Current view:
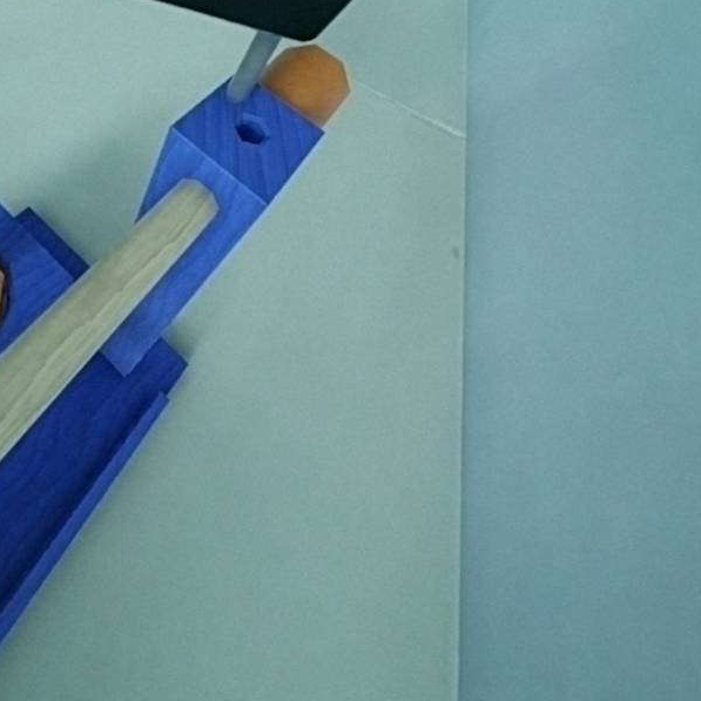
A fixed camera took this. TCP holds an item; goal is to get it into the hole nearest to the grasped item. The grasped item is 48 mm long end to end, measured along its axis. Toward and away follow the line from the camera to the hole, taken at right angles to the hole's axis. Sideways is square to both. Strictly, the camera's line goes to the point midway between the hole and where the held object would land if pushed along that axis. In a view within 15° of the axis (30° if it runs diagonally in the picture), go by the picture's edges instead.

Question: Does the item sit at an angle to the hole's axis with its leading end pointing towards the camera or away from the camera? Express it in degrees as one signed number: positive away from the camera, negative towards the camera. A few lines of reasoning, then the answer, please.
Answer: Leading end at [232, 101]
10 mm back along its center line: [252, 65]
If it were straight, that would be at [250, 64]
The difference has a component of 0.0 px away from the camera
At about 3.56 px/mm, that's 0.0 / 3.56 = 0.0 mm
Its tail end leans asin(0.0 / 10) = 0° that way
=> 0
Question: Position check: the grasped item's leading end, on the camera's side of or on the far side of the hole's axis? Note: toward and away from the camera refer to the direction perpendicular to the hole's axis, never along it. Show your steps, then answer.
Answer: Leading end at [232, 101], hole at [252, 129]
Gap along the axis ≈ 1.1 mm
Pushed straight in, it lands at [230, 105]
Its miss has a component of 11.0 px away from the camera
Scale that way ≈ 3.66 px/mm
Offset = 11.0 / 3.66 = 3.0 mm
=> far side
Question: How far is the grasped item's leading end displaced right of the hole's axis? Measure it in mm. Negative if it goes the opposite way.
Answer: -5.9
